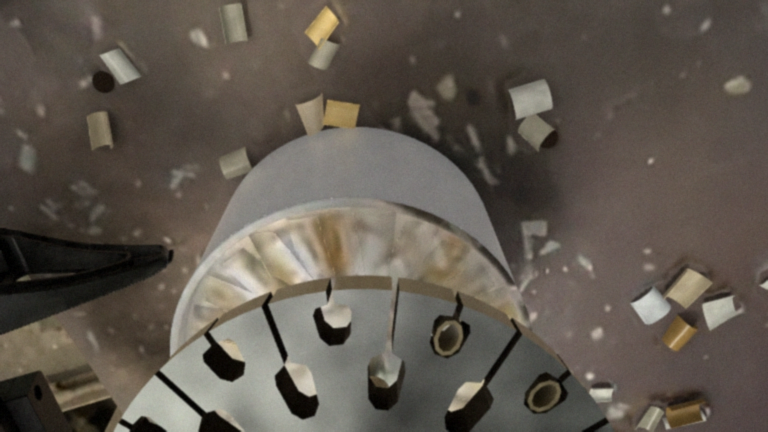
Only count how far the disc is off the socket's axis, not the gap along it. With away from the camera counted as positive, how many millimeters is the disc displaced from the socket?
5.4 mm
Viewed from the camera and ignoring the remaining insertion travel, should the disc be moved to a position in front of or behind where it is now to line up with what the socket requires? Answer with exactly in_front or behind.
in_front
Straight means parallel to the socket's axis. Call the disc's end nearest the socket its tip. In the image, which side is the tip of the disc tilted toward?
Right
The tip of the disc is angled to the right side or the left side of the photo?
It is angled to the right side.
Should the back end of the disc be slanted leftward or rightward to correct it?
It should be slanted rightward.
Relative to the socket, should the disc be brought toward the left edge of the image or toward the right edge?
It should be brought toward the left edge.
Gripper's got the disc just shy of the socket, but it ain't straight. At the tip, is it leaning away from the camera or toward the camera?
Away
